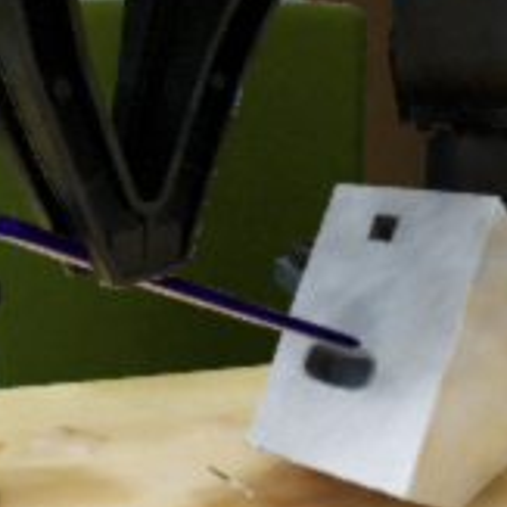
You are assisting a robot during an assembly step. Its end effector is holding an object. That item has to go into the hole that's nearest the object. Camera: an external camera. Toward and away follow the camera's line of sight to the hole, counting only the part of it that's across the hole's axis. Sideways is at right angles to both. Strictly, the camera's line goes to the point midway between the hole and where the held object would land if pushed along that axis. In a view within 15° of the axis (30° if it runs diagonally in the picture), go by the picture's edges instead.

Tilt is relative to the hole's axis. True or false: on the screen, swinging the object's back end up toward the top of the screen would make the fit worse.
False
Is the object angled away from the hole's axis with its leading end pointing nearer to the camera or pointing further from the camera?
Nearer
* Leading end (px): (348, 343)
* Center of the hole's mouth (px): (337, 364)
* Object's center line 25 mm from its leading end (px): (261, 314)
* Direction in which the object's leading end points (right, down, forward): [0.57, 0.25, 0.78]
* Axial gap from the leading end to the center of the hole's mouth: 0.0002 m
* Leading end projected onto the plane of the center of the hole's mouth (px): (349, 343)
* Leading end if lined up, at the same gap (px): (336, 364)
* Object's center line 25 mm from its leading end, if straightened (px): (280, 301)
